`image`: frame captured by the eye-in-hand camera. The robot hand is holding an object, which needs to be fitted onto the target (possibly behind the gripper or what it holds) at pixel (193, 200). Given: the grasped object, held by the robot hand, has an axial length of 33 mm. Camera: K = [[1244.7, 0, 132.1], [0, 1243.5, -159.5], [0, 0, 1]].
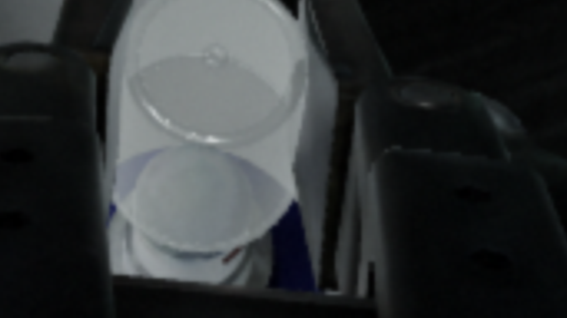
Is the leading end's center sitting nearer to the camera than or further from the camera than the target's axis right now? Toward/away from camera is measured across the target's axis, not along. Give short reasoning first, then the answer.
Leading end at x=200, y=148, target at x=193, y=200
Gap along the axis ≈ 18.3 mm
Pushed straight on, it lands at x=195, y=187
Its miss has a component of 13.0 px further from the camera
Scale that way ≈ 6.82 px/mm
Offset = 13.0 / 6.82 = 1.9 mm
=> further
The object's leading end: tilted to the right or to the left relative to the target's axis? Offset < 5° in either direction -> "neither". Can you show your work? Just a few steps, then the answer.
Leading end at x=200, y=148
30 mm back along its center line: x=214, y=66
If it were straight, that would be at x=209, y=66
The difference has a component of 4.1 px to the right
At about 8.85 px/mm, that's 4.1 / 8.85 = 0.5 mm
Its tail end leans asin(0.5 / 30) = 1° that way, so its leading end points to the left
=> neither
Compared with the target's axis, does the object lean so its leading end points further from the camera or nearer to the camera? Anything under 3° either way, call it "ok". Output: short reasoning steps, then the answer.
Leading end at x=200, y=148
30 mm back along its center line: x=214, y=66
If it were straight, that would be at x=209, y=66
The difference has a component of 0.6 px further from the camera
At about 8.32 px/mm, that's 0.6 / 8.32 = 0.1 mm
Its tail end leans asin(0.1 / 30) = 0° that way
=> ok
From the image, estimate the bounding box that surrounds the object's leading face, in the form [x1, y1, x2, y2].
[98, 52, 302, 253]
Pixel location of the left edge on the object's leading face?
x=99, y=134
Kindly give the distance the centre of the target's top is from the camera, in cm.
18.9 cm
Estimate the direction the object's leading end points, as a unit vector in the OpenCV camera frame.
[-0.01, 0.52, 0.85]
